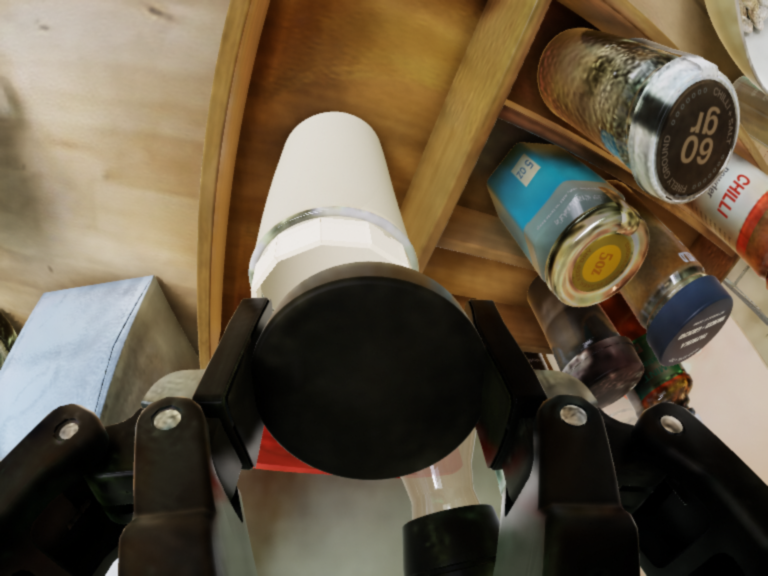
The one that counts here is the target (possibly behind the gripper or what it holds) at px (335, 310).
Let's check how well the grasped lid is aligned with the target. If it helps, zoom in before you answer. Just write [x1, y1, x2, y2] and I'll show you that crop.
[200, 150, 570, 520]
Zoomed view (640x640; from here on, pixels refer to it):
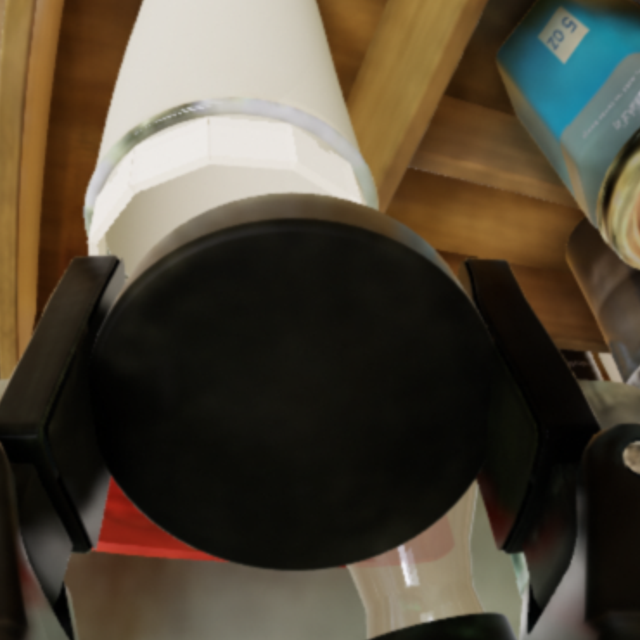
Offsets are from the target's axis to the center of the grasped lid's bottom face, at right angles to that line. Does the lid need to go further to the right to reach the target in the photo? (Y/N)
N
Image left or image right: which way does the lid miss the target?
Image right
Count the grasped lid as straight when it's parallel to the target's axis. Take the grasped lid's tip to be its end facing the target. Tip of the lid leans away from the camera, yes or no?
Yes
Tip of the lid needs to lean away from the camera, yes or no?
No
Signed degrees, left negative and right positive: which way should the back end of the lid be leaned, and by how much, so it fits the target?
+4°
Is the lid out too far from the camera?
Yes
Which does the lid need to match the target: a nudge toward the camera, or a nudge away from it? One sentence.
It needs a nudge toward the camera.
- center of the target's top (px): (235, 278)
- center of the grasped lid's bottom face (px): (292, 373)
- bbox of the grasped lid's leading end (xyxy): [107, 192, 476, 513]
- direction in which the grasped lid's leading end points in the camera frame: [-0.05, -0.29, 0.96]
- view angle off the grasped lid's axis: 29°
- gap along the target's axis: 0.0170 m
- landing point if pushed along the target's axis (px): (280, 284)
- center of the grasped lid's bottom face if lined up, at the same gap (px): (241, 368)
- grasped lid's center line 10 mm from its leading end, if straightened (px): (301, 436)
